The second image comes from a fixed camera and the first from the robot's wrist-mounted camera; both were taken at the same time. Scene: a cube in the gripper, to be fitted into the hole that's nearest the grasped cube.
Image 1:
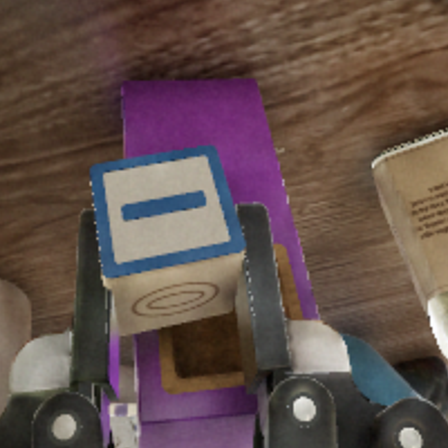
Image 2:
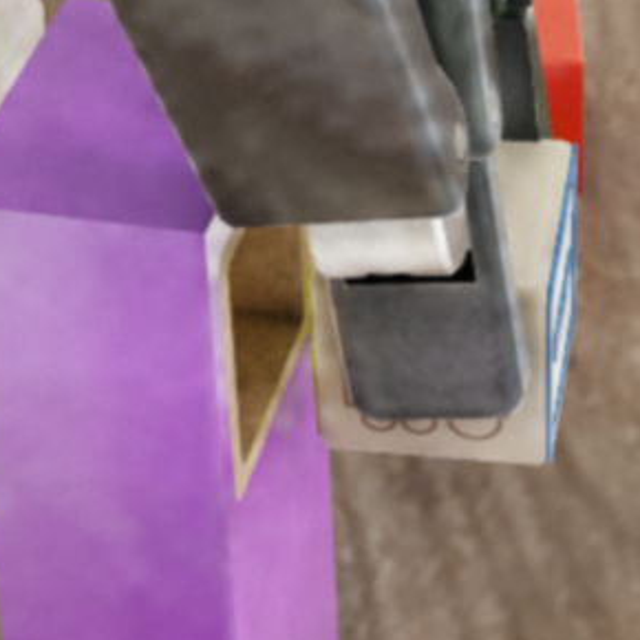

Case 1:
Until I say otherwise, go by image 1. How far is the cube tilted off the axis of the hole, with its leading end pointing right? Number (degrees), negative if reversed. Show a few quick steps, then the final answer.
Leading end at [164, 273]
30 mm back along its center line: [160, 203]
If it were straight, that would be at [170, 202]
The difference has a component of 9.7 px left
At about 4.65 px/mm, that's 9.7 / 4.65 = 2.1 mm
Its rear end leans asin(2.1 / 30) = 4° that way, so its leading end points right
Answer: 4
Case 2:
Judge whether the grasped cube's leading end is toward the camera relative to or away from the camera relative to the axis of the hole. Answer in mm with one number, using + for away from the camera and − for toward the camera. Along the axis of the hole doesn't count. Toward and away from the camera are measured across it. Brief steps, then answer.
Image 1: leading end at [164, 273], hole at [229, 311]
Image 2: leading end at [329, 287], hole at [268, 294]
Let g be the gap along the axis, d the offset away from image 1's camera, and s the offset to the right in image 1
s ≈ -17.8 mm
In image 1 it looks 4.4 mm out along the axis: 0.47 g + 0.88 d + 0.11 s = 4.4
In image 2 it looks 7.8 mm out along the axis: 0.97 g + 0.09 d - 0.22 s = 7.8
Solving: g = 3.5 mm, d = 5.4 mm
Answer: 5.4
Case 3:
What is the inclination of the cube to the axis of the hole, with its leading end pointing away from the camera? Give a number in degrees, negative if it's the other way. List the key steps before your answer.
If it were straight, the cube would be seen about 30° from end-on
It's seen about 30° from end-on
Its rear end leans 30 - 30 = 0°
Answer: 0
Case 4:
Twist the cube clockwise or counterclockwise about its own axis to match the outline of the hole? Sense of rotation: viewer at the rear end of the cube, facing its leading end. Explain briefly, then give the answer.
Across its leading end, its midline runs from [107, 283] to [220, 263]
Matched to the hole, that would run from [106, 279] to [221, 268]
So it's rolled about 5° counterclockwise
Answer: Clockwise
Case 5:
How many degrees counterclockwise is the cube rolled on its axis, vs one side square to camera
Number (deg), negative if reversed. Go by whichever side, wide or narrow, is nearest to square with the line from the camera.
7
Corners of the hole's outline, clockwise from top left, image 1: [164, 260], [276, 254], [302, 367], [175, 378]
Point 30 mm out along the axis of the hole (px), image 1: [247, 246]
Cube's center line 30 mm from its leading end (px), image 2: [560, 306]
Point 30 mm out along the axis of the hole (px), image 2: [506, 323]
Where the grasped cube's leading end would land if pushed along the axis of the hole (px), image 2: [303, 284]
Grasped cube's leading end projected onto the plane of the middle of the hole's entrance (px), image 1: [164, 280]
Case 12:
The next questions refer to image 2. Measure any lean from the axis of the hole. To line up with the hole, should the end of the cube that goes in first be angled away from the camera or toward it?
away
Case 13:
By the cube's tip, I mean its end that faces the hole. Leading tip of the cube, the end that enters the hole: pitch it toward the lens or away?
Away
